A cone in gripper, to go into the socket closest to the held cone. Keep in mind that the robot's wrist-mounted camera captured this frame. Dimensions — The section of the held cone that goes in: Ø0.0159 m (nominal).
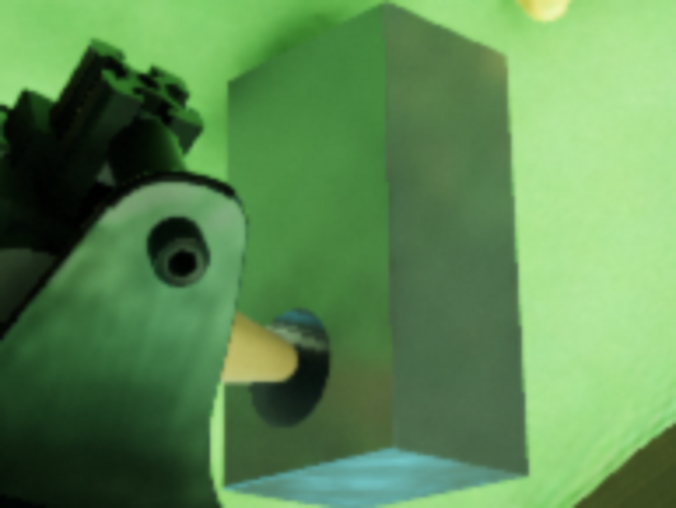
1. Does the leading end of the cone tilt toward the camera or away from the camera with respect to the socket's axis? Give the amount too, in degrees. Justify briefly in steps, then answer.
Leading end at [292, 364]
10 mm back along its center line: [237, 349]
If it were straight, that would be at [240, 351]
The difference has a component of 3.3 px away from the camera
At about 4.3 px/mm, that's 3.3 / 4.3 = 0.8 mm
Its rear end leans asin(0.8 / 10) = 5° that way, so its leading end points toward the camera
=> Toward, 5°
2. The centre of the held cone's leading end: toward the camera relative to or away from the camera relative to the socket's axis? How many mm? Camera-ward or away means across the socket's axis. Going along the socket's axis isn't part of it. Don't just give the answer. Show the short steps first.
Leading end at [292, 364], socket at [288, 368]
Gap along the axis ≈ 2.5 mm
Pushed straight in, it lands at [305, 367]
Its miss has a component of 15.6 px toward the camera
Scale that way ≈ 4.33 px/mm
Offset = 15.6 / 4.33 = 3.6 mm
=> Toward, 3.6 mm
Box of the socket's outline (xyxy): [249, 308, 330, 428]
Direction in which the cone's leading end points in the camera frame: [0.78, 0.25, 0.58]
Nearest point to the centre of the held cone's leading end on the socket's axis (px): [276, 365]
